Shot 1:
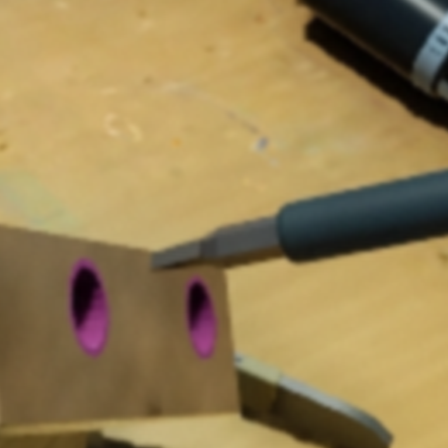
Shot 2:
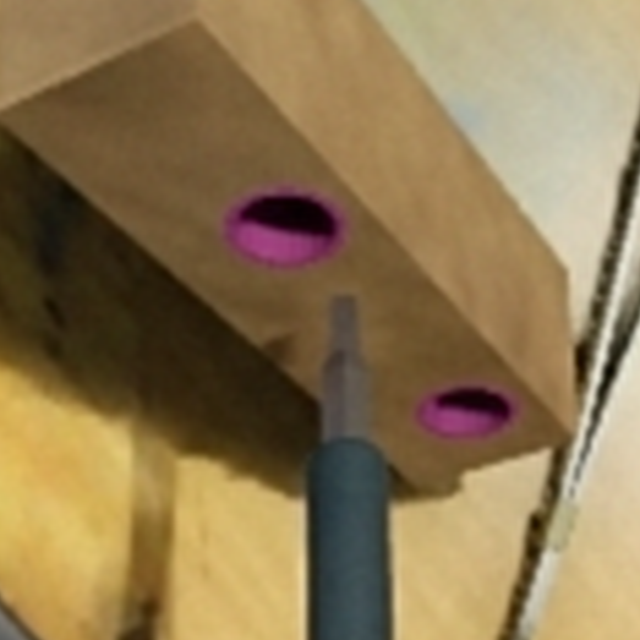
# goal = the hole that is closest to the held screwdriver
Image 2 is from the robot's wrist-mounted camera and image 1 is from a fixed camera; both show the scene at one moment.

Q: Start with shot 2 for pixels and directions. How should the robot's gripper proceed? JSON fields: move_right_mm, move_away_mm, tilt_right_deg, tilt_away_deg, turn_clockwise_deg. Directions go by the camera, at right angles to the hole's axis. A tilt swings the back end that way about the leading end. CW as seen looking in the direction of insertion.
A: {"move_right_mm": -5.3, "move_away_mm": 0.0, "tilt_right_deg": 0, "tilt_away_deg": 4, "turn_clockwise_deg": 0}
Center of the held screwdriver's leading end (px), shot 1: (151, 262)
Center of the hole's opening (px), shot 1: (89, 307)
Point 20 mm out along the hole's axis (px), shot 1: (248, 285)
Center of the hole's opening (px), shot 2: (285, 228)
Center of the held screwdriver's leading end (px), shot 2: (343, 296)
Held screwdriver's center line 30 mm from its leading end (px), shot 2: (349, 585)
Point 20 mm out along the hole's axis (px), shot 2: (283, 417)
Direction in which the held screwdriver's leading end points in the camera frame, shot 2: [-0.02, -0.90, 0.44]
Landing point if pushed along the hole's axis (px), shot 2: (343, 229)
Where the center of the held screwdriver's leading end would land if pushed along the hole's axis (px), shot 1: (95, 270)
